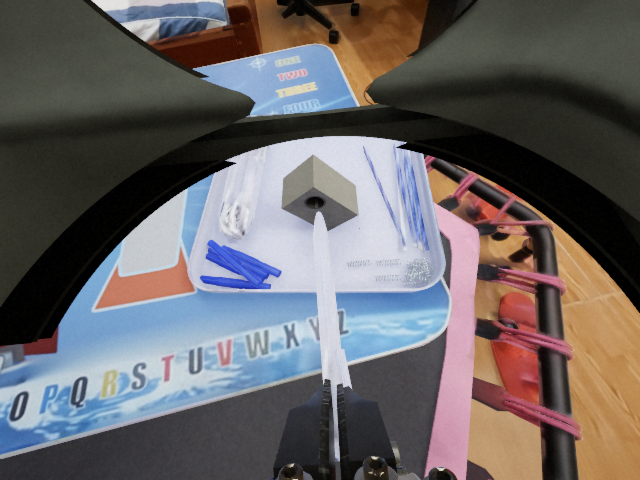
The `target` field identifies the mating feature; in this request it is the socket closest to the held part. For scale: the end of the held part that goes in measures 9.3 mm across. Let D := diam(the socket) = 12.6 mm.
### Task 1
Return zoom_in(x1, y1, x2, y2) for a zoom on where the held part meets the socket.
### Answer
zoom_in(280, 170, 380, 270)
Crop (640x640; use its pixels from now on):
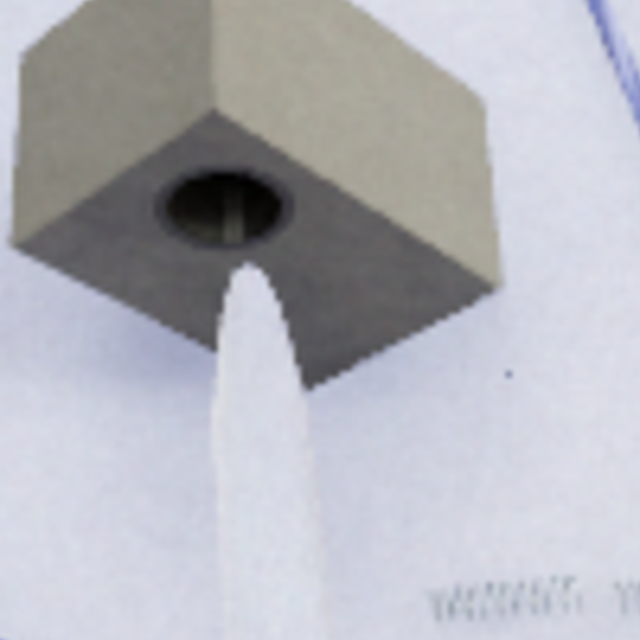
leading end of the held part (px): (248, 276)
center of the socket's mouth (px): (224, 209)
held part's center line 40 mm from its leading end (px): (278, 611)
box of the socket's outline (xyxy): [166, 173, 281, 243]
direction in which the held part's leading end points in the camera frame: [-0.07, -0.82, 0.57]
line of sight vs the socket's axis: 53°
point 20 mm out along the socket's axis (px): (226, 364)
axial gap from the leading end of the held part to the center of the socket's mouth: 11.9 mm
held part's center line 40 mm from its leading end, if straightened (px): (255, 632)
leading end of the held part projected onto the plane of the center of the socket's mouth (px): (246, 184)
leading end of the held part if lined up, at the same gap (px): (225, 299)
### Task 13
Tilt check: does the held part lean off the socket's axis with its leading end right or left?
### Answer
left
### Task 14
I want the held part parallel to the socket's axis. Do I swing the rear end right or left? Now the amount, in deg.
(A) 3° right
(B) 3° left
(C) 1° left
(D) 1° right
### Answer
B
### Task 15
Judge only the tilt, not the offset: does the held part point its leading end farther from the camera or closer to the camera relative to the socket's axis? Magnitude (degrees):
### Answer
farther, 6°
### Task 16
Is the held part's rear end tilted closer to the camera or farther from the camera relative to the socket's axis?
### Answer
closer
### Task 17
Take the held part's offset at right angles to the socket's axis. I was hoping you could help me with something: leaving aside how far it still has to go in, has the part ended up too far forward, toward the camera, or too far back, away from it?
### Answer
forward
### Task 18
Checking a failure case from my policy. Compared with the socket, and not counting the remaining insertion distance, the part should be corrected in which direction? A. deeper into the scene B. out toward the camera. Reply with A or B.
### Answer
A
